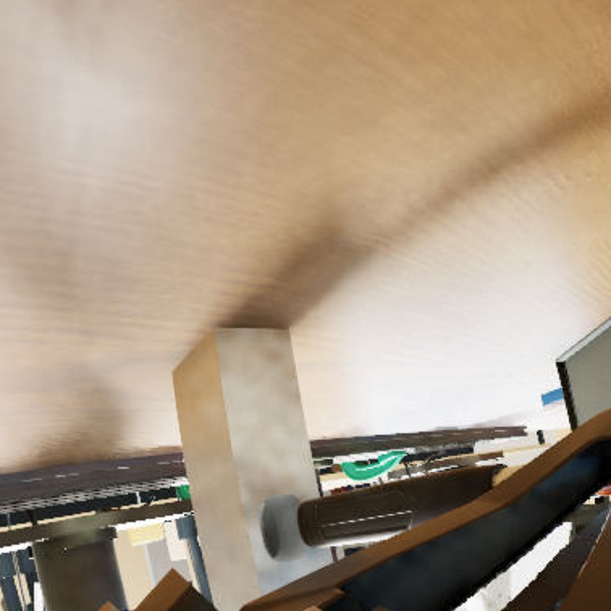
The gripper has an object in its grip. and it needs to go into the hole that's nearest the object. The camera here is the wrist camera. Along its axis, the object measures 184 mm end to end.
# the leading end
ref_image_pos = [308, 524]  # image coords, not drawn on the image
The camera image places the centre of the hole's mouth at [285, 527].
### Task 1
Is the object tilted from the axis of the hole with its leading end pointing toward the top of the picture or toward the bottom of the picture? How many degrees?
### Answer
0°

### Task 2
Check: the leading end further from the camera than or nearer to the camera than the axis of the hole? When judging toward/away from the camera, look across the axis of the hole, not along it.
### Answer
Further

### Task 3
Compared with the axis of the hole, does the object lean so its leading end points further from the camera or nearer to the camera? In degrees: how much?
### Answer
1° nearer
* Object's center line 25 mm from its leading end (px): [353, 516]
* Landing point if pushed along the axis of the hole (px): [308, 524]
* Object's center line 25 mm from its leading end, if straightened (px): [351, 516]
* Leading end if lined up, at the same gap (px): [285, 527]
